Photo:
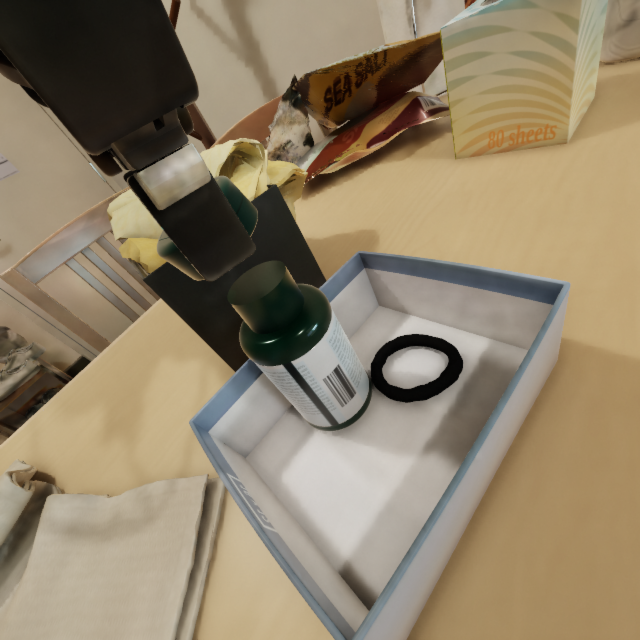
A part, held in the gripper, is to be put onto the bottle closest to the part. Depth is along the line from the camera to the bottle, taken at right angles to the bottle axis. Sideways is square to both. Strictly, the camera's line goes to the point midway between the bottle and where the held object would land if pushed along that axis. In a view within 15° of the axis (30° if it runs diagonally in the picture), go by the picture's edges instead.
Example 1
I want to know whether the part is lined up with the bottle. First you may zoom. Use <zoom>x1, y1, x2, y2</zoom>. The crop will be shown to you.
<zoom>150, 140, 350, 340</zoom>
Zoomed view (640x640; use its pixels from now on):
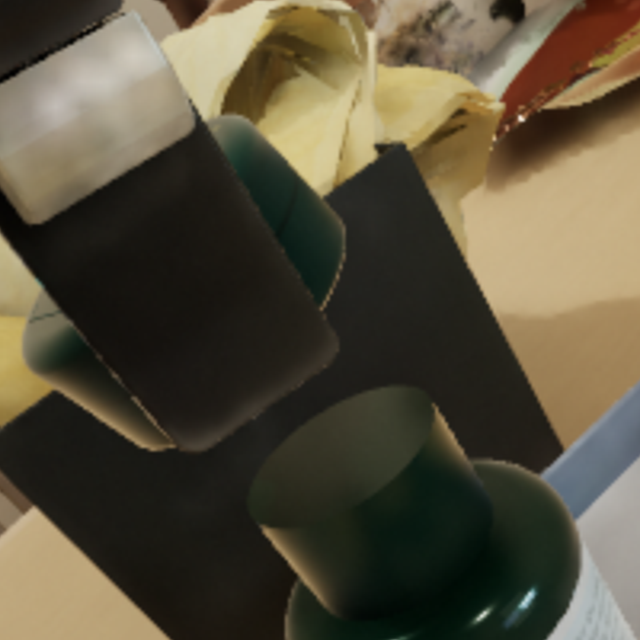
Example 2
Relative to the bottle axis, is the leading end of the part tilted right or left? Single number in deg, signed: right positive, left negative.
14
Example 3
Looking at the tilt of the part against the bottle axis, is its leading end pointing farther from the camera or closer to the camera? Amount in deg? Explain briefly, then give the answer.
If it were straight, the part would be seen about 72° from end-on
It's seen about 71° from end-on
Its upper end leans 72 - 71 = 1° closer to the camera, so its leading end points farther from the camera
=> farther, 1°
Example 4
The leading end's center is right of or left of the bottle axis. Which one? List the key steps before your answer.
Leading end at (237, 329), bottle at (339, 453)
Gap along the axis ≈ 22.4 mm
Pushed straight on, it lands at (328, 457)
Its miss has a component of 11.1 px left
Scale that way ≈ 6.92 px/mm
Offset = 11.1 / 6.92 = 1.6 mm
=> left
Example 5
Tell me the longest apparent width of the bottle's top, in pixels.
215 px
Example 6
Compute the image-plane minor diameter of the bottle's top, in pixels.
97 px
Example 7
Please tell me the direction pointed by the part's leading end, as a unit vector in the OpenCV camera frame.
[0.57, 0.50, 0.65]
